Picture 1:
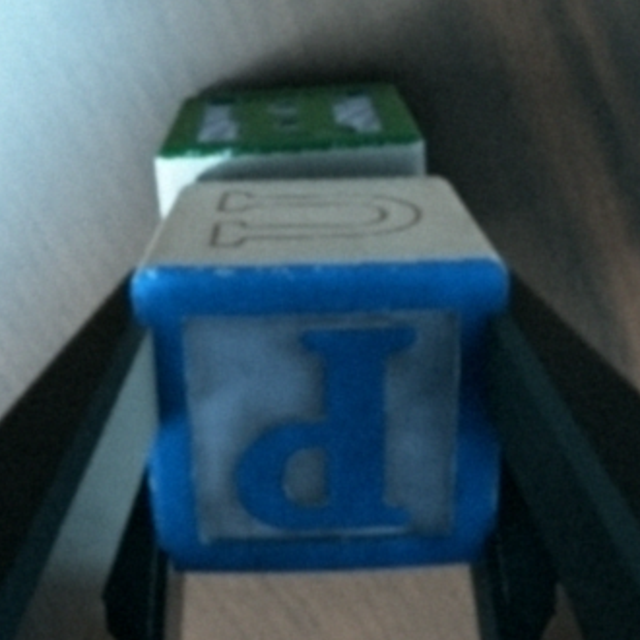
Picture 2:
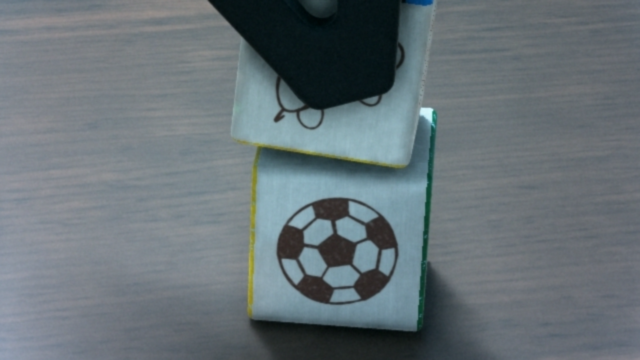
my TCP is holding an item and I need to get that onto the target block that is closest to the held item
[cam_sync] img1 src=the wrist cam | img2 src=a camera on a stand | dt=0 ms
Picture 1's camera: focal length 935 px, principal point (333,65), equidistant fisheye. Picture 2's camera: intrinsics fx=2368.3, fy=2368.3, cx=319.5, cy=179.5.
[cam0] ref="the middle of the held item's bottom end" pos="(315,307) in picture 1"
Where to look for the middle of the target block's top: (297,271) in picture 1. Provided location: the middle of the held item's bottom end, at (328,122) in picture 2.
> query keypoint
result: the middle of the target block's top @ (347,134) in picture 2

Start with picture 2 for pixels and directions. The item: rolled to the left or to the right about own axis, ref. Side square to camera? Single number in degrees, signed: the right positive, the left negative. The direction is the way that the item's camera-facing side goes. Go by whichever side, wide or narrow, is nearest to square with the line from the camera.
-4
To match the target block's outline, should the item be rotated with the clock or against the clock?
against
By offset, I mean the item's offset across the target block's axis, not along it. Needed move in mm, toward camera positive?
-1.6 mm
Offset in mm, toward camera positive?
1.6 mm
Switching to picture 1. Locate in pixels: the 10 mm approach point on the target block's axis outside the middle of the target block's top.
(299,308)
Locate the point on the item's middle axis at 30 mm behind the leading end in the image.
(323,433)
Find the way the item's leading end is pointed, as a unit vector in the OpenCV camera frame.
[-0.04, -0.11, 0.99]
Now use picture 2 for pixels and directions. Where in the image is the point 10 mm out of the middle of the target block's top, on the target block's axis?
(350,81)
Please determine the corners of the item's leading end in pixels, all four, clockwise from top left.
(254,75), (422,101), (408,172), (228,143)
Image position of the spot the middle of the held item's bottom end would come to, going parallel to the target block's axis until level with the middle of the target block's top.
(327,136)
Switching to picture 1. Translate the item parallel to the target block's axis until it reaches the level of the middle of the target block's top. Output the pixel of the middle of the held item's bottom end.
(315,296)
